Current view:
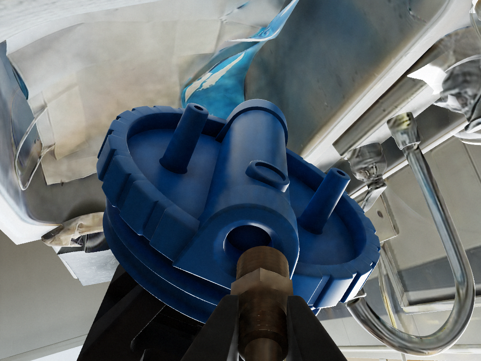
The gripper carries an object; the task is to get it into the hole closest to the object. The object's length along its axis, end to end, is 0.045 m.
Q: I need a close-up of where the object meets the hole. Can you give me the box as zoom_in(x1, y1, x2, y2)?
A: zoom_in(180, 151, 390, 361)
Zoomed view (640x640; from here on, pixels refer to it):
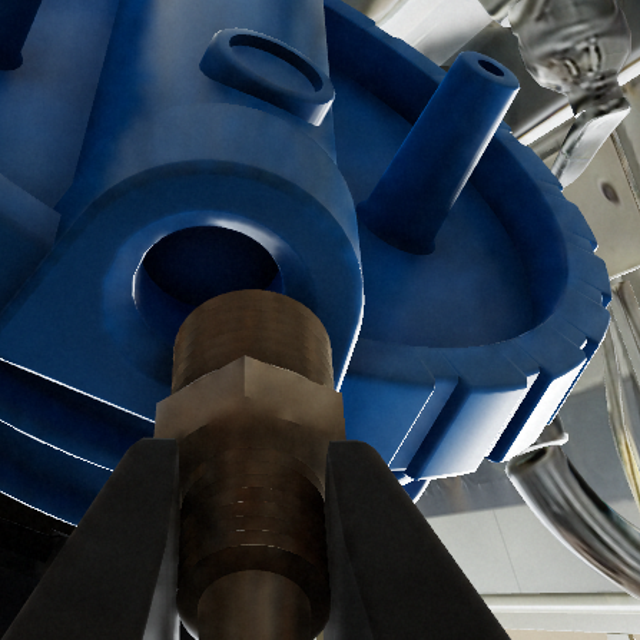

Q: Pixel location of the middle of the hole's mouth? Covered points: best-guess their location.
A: (207, 304)

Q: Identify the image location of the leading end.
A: (252, 349)

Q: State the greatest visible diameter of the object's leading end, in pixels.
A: 157 px

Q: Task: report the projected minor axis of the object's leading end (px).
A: 126 px

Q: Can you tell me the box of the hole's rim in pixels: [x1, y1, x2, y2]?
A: [111, 219, 303, 384]

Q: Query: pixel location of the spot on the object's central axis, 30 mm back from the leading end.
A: (254, 620)

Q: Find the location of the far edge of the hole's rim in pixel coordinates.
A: (204, 384)

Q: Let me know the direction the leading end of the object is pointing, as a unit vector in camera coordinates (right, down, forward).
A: [0.03, -0.47, 0.88]

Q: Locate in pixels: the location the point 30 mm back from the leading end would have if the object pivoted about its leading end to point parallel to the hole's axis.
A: (247, 596)

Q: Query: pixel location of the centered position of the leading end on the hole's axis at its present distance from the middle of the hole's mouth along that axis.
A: (204, 349)

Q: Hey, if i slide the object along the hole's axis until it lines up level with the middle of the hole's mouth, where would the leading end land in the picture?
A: (253, 304)

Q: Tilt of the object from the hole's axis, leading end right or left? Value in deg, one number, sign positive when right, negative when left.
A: -1

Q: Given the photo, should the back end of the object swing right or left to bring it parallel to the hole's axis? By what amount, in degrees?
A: Left, 1°

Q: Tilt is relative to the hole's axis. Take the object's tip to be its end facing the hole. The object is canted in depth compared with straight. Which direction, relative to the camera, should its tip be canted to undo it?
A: Away from the camera
